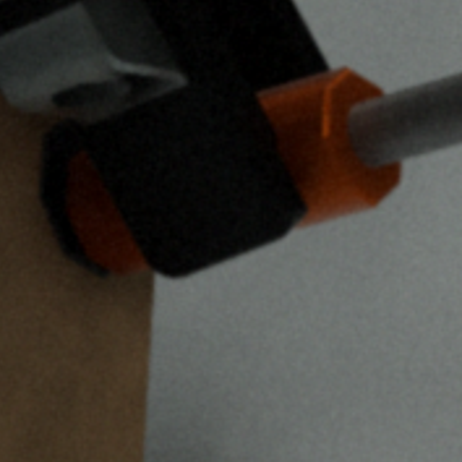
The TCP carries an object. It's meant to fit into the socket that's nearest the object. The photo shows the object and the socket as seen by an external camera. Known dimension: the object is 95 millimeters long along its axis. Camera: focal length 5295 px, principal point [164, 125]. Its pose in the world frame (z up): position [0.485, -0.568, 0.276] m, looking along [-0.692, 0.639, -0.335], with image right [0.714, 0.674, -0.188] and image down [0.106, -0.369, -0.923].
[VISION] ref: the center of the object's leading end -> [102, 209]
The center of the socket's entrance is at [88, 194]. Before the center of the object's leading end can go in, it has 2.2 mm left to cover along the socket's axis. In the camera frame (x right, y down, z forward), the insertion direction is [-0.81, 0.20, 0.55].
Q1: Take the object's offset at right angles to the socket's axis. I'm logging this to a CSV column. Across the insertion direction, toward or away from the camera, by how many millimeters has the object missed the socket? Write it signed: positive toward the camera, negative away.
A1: 1.1
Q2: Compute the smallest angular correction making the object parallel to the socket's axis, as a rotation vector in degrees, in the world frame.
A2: [-1, 2, 0]
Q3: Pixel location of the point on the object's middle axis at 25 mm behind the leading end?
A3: [265, 163]
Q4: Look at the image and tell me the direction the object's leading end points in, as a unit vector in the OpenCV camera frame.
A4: [-0.79, 0.23, 0.57]
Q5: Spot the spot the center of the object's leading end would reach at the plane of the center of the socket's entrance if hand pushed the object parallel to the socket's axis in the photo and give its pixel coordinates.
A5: [87, 213]
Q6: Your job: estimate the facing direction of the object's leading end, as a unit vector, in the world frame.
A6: [-0.93, -0.26, -0.25]
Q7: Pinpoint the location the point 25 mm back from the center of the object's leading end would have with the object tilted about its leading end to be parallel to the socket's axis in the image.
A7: [269, 169]
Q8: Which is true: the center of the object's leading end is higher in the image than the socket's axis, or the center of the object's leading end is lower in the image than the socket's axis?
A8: lower
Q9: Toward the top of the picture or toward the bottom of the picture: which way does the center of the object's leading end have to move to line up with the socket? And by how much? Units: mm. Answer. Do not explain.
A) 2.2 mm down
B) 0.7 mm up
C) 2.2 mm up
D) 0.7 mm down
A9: C
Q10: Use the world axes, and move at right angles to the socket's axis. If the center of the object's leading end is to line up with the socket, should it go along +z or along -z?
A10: +z
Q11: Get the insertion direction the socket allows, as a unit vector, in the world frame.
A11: [-0.94, -0.27, -0.22]
